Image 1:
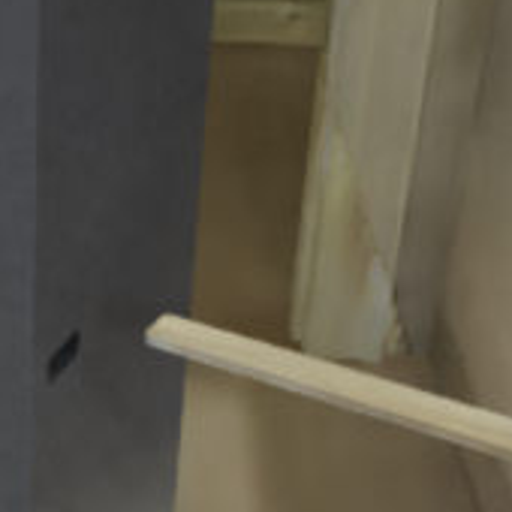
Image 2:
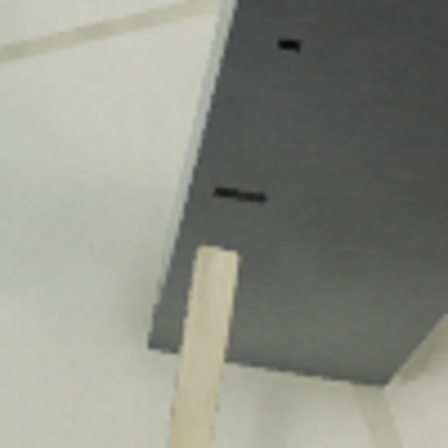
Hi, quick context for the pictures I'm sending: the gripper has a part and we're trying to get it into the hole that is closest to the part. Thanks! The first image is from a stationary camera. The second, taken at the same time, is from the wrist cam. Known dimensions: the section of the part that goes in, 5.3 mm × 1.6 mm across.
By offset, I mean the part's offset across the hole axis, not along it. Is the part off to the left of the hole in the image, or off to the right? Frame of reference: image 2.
It's off to the left.

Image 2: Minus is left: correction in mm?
1.6 mm

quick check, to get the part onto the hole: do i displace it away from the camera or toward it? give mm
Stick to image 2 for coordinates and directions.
away from the camera, 9.0 mm

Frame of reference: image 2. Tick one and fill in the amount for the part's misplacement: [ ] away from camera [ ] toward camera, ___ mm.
Toward camera, 9.0 mm

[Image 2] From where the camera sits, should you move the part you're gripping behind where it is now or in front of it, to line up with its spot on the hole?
Behind
